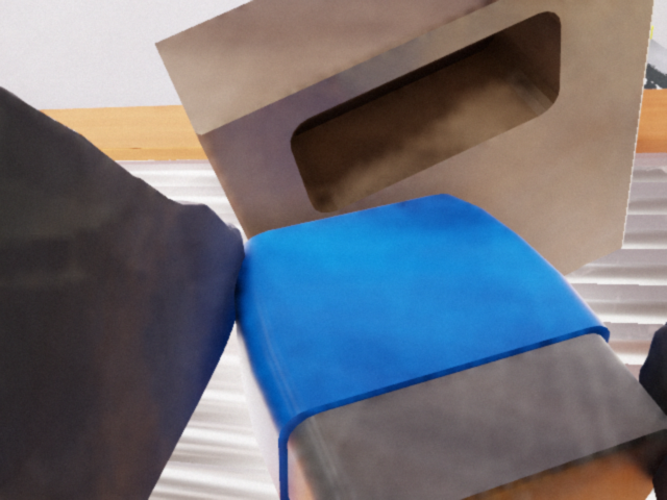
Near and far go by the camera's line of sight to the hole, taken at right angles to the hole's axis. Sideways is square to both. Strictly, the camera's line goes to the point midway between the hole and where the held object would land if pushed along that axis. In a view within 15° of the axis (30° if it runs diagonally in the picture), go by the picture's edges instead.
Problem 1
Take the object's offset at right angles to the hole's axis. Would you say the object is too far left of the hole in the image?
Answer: Yes
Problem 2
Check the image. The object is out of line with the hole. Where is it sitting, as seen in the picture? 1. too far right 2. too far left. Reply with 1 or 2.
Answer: 2
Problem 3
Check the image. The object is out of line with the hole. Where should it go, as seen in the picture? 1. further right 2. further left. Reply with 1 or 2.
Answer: 1
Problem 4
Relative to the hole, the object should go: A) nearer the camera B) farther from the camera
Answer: A
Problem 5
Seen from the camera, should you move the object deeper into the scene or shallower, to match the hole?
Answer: Shallower
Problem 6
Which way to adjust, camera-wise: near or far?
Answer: Near.
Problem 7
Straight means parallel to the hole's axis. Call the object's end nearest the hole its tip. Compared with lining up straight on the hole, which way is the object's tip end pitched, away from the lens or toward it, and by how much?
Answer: Away from the lens, 6°
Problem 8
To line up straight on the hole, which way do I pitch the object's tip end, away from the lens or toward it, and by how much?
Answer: Toward the lens, 6°
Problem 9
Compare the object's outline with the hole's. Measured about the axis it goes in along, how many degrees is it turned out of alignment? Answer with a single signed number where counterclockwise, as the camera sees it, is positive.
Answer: -17 degrees
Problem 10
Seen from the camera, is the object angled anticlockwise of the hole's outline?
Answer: No
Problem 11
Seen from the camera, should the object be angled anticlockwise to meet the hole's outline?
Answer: Yes
